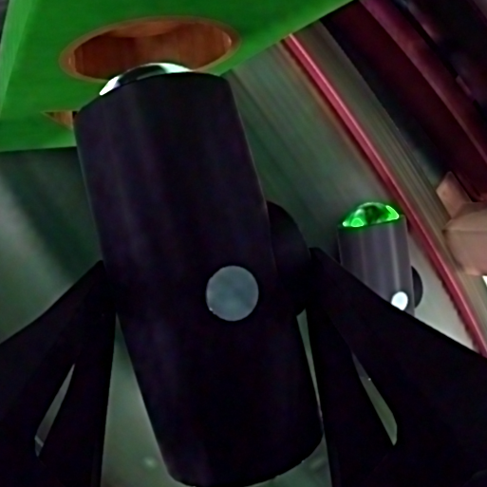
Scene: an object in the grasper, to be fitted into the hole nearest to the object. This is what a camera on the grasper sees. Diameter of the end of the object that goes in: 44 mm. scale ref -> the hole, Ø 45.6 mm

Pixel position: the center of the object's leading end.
(143,72)

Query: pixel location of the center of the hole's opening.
(150,55)

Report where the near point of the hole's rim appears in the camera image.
(147,22)

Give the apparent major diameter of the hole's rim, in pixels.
162 px

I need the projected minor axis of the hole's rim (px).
56 px

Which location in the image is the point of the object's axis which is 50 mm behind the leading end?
(189,250)

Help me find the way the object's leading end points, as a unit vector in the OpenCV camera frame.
[-0.26, -0.95, 0.16]

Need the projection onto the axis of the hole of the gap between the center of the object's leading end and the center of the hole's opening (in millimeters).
4.8 mm

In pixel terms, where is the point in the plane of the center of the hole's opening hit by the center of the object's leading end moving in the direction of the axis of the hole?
(141,56)

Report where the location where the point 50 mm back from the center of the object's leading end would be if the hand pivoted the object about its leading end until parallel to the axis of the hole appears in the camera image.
(167,254)

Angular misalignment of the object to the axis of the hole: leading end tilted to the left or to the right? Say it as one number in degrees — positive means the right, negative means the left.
-7

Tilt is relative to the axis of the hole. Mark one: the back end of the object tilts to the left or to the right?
right

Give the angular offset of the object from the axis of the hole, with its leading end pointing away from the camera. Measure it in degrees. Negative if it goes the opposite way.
6

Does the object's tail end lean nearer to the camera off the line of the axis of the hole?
Yes

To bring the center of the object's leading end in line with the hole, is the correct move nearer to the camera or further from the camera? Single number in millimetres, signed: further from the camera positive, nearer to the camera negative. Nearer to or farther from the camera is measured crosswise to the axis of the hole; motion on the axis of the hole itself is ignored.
0.2

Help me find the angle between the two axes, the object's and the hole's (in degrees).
9°
